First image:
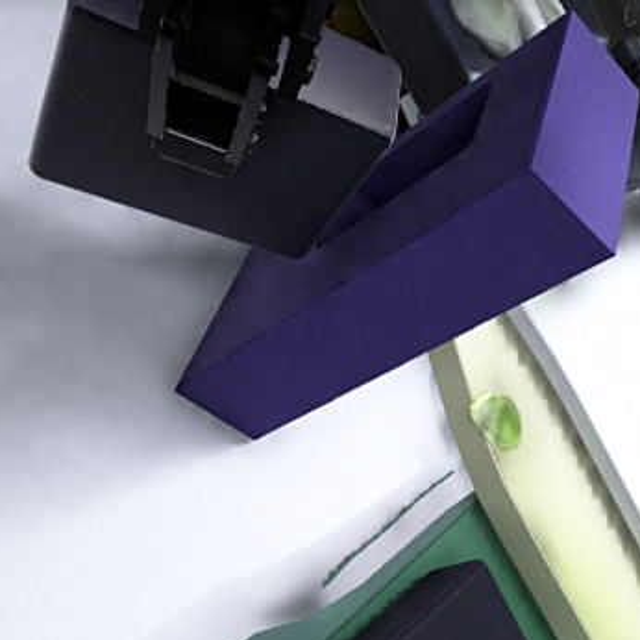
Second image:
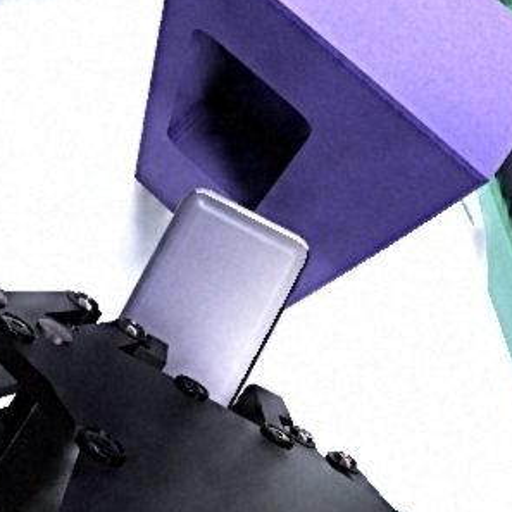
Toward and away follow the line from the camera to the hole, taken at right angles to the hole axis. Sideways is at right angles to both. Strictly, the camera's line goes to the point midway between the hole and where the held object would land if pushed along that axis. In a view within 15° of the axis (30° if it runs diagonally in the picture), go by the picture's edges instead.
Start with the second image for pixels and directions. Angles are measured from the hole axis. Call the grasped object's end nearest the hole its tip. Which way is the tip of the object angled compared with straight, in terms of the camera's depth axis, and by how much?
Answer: Toward the camera, 13°
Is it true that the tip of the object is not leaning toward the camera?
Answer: No
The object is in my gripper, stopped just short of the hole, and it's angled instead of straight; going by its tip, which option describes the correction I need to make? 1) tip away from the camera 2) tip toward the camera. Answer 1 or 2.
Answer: 1
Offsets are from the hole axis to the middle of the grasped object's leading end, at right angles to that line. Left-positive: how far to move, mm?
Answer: 16 mm
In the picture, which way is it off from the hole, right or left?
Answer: right
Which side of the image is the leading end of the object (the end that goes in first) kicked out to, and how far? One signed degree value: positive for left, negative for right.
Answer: 16°
